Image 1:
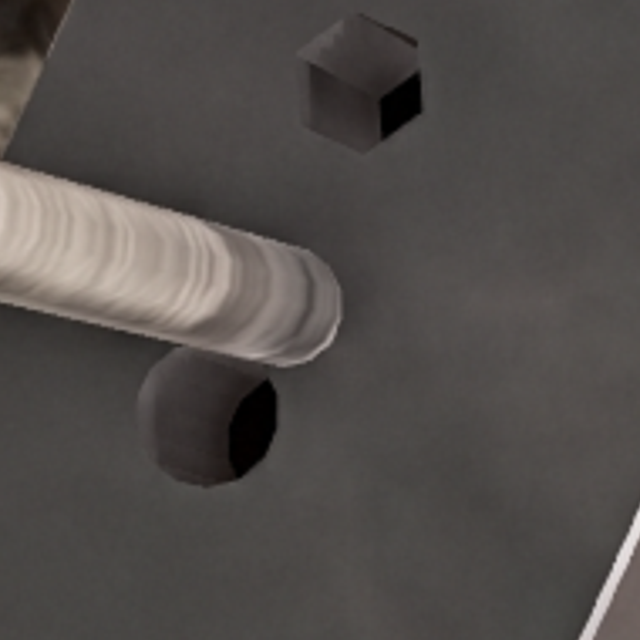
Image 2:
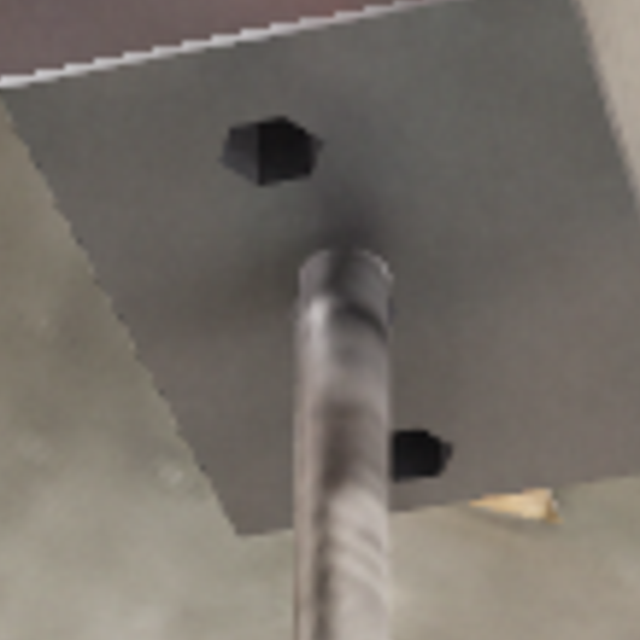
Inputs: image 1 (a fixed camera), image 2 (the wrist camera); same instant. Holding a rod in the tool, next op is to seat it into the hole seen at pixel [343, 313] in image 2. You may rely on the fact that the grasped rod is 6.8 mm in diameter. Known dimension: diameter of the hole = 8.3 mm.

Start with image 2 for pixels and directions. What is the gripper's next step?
Tilt the rod's tail end 3° to the near side, pivoting on its leading end. Shift the rod 8 mm to the far side. Then guide it straight in.
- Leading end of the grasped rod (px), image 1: [284, 306]
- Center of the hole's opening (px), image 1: [207, 413]
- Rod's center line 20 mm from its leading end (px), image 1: [177, 278]
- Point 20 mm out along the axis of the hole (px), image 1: [113, 383]
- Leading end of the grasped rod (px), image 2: [344, 274]
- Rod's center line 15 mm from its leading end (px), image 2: [342, 441]
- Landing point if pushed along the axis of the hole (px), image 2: [343, 253]
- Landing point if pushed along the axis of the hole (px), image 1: [292, 309]
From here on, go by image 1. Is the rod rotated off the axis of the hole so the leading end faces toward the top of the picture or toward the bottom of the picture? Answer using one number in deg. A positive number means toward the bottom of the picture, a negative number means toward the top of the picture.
-1
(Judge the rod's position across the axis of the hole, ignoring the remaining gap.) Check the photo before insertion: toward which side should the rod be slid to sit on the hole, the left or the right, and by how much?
The left, 5 mm
